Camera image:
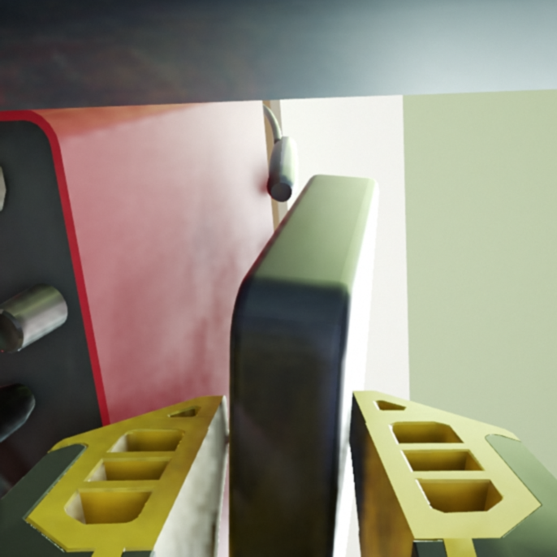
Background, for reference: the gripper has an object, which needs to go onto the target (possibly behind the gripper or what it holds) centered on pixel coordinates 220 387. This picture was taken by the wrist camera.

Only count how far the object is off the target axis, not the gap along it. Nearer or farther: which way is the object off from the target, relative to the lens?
Nearer
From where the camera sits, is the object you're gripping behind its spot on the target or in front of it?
In front
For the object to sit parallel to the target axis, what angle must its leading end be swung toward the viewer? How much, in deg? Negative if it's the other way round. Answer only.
-12
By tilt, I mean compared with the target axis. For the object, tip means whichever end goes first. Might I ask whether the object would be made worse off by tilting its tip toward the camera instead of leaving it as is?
Yes
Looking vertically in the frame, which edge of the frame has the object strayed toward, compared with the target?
The bottom edge
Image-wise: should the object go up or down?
Up
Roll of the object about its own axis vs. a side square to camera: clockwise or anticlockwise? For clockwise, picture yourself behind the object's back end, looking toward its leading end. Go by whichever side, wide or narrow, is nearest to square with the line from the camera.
Anticlockwise
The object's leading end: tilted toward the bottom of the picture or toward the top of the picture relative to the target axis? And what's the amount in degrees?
0°
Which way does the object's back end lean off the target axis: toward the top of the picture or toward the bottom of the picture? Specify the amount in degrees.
0°
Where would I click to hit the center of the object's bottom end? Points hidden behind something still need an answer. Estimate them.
(276,399)
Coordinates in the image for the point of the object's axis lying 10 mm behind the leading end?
(314,403)
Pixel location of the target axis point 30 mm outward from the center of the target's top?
(322,398)
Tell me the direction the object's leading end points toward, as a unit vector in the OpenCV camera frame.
[-0.99, -0.09, 0.12]
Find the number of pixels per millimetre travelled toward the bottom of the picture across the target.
3.6
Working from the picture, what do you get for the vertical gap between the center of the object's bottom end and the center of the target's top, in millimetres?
19.2
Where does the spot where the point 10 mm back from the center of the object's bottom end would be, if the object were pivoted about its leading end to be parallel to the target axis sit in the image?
(312,403)
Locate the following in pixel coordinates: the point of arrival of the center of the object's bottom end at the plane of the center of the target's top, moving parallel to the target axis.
(211,392)
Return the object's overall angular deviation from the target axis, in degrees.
12
